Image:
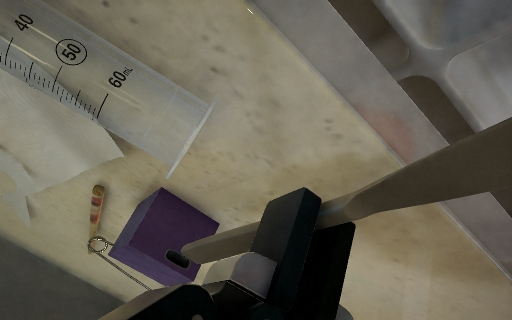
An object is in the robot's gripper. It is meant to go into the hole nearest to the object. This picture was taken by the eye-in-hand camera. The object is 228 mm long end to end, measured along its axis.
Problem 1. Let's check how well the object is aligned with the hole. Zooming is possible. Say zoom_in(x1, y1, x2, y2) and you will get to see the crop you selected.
zoom_in(140, 200, 260, 320)
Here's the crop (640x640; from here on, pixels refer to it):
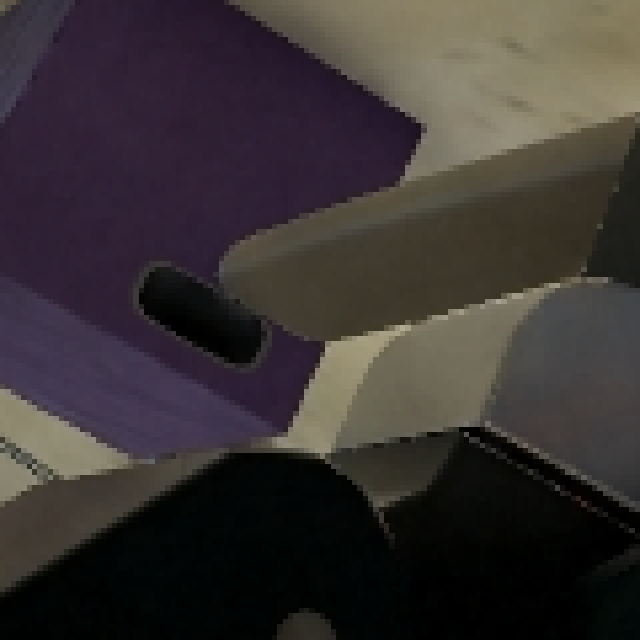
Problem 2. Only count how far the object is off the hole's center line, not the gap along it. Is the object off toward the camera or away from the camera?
toward the camera
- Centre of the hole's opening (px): x=202, y=316
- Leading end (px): x=270, y=296
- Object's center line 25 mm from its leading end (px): x=383, y=262
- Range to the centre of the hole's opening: 24.5 cm
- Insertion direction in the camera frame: [-0.54, 0.31, 0.78]
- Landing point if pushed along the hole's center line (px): x=157, y=329
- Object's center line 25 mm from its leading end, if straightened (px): x=384, y=263
